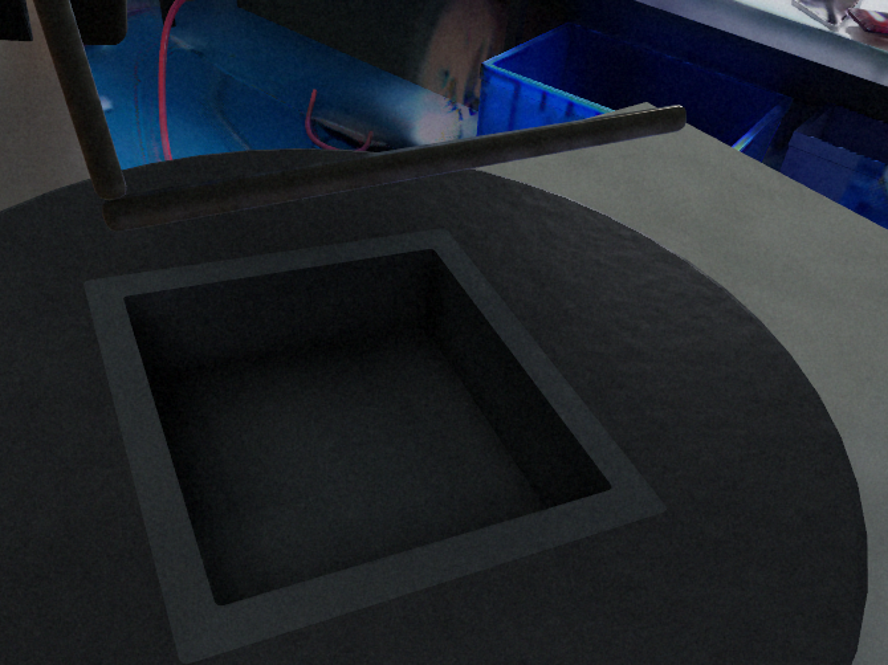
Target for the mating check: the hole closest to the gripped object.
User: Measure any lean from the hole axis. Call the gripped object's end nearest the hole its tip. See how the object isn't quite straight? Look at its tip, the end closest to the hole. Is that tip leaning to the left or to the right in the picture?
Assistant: Right
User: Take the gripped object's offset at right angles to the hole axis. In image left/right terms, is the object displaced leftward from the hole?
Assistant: Yes
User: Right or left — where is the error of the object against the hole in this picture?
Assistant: Left
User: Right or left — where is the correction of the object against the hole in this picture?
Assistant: Right
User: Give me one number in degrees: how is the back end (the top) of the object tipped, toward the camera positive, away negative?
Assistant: -25°
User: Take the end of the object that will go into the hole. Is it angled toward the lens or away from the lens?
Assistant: Toward the lens
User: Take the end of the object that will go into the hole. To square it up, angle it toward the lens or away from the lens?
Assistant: Away from the lens
